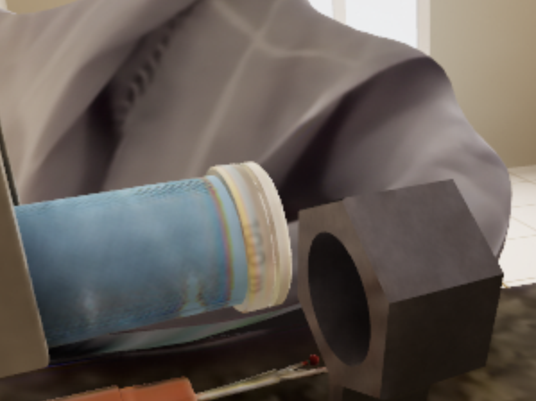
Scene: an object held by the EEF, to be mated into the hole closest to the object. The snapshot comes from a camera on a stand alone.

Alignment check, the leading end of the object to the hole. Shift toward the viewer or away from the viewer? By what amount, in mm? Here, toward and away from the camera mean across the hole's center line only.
8.1 mm away

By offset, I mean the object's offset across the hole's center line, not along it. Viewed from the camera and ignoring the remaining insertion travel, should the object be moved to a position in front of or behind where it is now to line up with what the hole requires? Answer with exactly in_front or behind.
behind
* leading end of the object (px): [266, 233]
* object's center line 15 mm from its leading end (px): [158, 253]
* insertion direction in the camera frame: [0.87, -0.21, 0.44]
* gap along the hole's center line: 11.8 mm
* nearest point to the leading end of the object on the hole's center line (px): [267, 316]
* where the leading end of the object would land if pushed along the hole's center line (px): [340, 219]
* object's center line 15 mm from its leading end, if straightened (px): [158, 253]
